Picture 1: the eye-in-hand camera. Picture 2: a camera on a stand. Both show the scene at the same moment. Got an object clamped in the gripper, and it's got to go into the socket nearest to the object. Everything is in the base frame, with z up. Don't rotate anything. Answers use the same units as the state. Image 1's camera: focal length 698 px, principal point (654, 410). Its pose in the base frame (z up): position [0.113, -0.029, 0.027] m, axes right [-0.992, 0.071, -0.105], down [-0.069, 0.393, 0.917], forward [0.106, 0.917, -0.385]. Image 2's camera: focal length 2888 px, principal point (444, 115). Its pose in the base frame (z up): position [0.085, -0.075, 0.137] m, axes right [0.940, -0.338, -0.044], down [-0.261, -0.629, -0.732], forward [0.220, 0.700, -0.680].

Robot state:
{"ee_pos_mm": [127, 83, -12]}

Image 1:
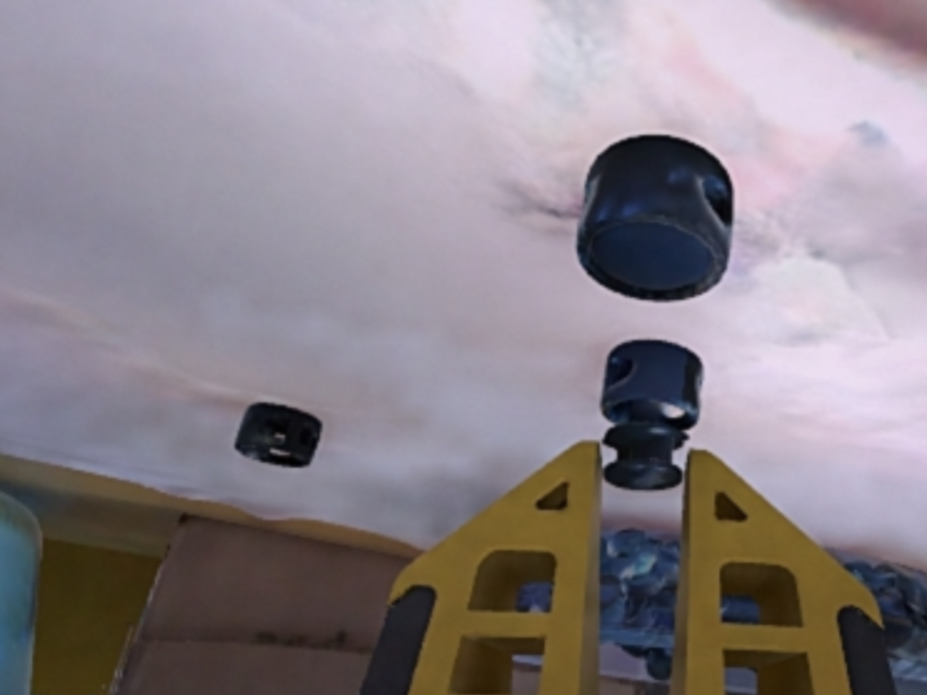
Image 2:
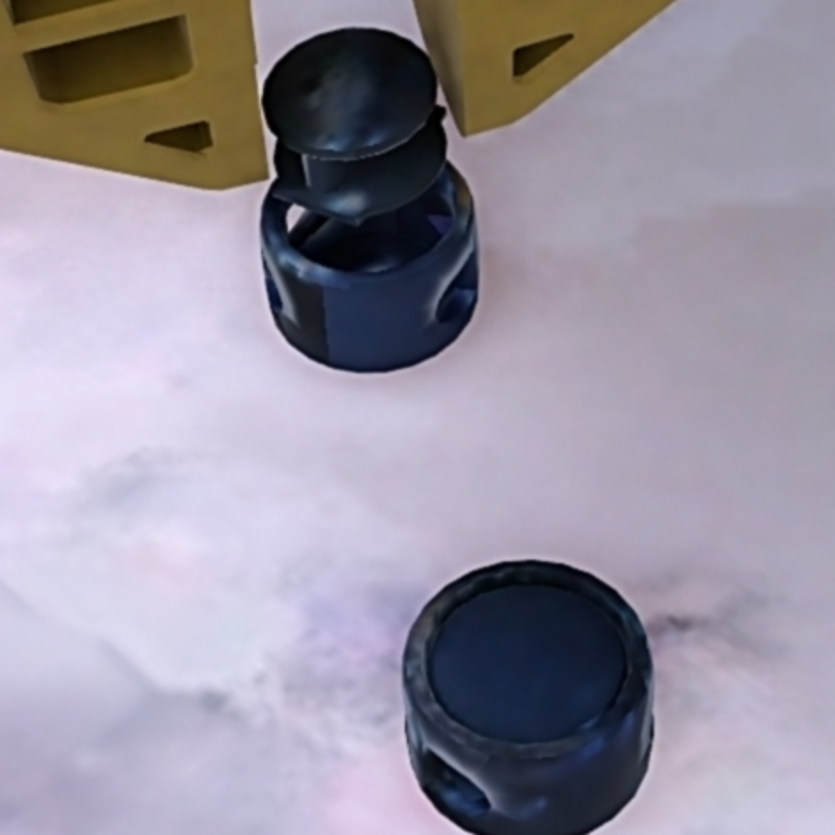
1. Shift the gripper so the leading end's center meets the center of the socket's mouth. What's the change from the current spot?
[-1, -3, -2]
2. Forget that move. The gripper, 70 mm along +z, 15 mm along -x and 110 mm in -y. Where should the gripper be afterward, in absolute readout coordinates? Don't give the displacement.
[112, -27, 58]
